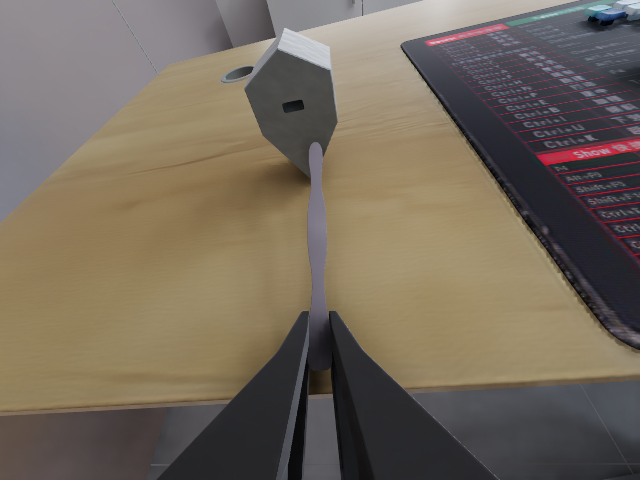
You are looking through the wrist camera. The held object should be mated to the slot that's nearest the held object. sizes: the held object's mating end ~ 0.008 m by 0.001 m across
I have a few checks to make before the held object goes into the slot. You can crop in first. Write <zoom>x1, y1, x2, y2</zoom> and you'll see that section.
<zoom>260, 80, 390, 210</zoom>
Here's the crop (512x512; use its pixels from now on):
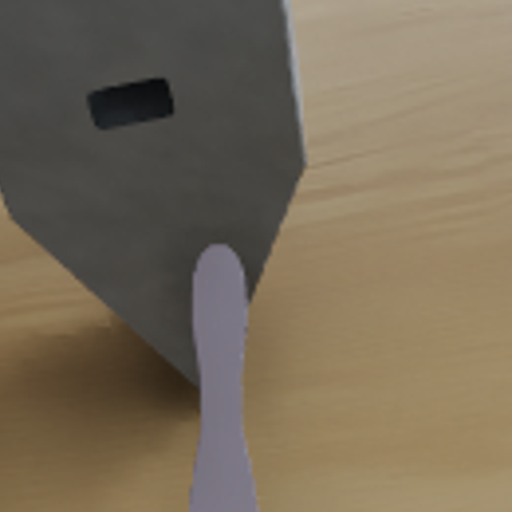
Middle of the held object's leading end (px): [217, 245]
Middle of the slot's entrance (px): [130, 104]
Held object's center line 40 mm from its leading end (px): [222, 463]
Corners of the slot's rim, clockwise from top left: [84, 92], [167, 75], [176, 115], [96, 131]
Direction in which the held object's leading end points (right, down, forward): [-0.02, -0.90, 0.44]
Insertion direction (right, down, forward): [0.01, -0.79, 0.61]
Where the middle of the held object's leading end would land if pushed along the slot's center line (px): [219, 182]
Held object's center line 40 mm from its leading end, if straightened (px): [212, 420]
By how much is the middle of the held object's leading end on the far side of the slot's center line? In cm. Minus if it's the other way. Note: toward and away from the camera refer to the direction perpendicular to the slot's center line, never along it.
+1.02
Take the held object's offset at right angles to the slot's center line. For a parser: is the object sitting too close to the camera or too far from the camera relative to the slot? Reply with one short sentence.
It is too far from the camera.
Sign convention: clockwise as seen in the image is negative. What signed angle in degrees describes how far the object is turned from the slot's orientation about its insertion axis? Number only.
-9
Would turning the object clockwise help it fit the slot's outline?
No.
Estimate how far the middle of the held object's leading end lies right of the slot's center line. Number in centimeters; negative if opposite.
+1.50
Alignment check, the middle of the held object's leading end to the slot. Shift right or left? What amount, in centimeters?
Left, 1.50 cm
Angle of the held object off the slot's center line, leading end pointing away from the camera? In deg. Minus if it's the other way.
-11
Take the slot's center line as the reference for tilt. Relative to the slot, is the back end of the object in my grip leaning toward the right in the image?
Yes
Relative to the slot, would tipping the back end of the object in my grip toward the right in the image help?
No
